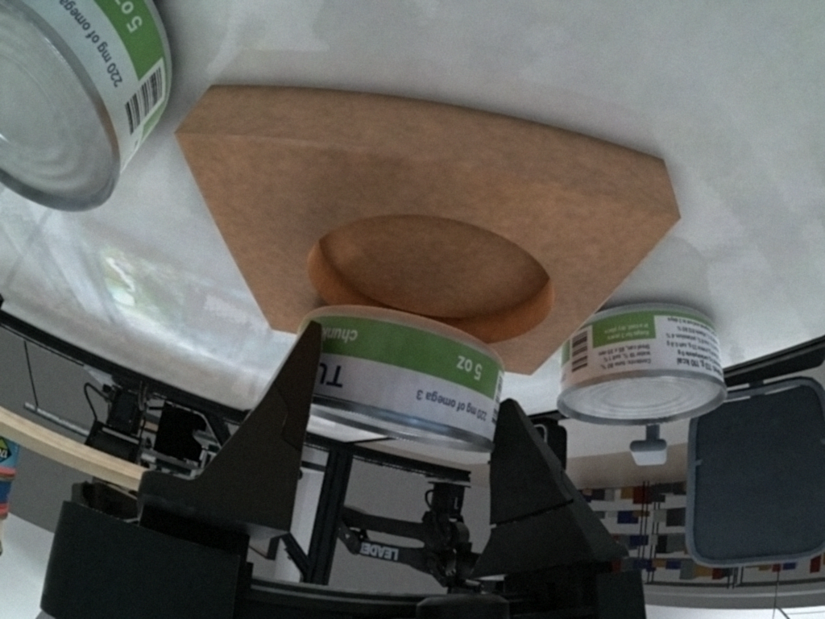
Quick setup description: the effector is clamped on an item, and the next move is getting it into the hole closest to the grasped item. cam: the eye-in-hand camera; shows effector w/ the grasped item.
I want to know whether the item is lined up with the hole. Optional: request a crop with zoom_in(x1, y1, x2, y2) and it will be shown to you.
zoom_in(240, 90, 680, 530)
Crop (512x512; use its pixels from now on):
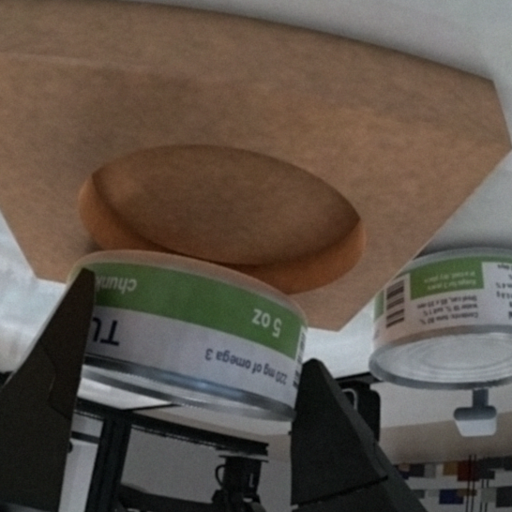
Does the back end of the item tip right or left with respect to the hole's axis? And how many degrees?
Left, 3°
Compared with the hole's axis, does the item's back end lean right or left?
Left
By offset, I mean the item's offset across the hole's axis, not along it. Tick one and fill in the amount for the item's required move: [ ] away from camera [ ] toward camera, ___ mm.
Toward camera, 31.3 mm
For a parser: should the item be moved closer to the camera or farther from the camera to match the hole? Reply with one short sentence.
It should be moved closer to the camera.
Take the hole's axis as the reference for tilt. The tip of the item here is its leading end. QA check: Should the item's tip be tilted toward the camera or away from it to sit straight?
The tip should be tilted 6° away from the camera.
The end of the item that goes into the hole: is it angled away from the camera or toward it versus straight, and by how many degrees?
Toward the camera, 6°
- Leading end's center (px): (190, 296)
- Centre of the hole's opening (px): (219, 239)
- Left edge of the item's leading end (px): (79, 269)
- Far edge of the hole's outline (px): (207, 293)
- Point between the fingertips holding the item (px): (207, 324)
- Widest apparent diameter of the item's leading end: 235 px
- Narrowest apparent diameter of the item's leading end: 65 px
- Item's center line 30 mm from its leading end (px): (169, 380)
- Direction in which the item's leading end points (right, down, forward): [0.22, -0.91, 0.35]
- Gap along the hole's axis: 6.8 mm
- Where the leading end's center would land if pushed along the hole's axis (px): (193, 278)
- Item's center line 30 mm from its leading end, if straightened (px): (174, 380)
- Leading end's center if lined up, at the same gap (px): (215, 259)
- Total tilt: 7°
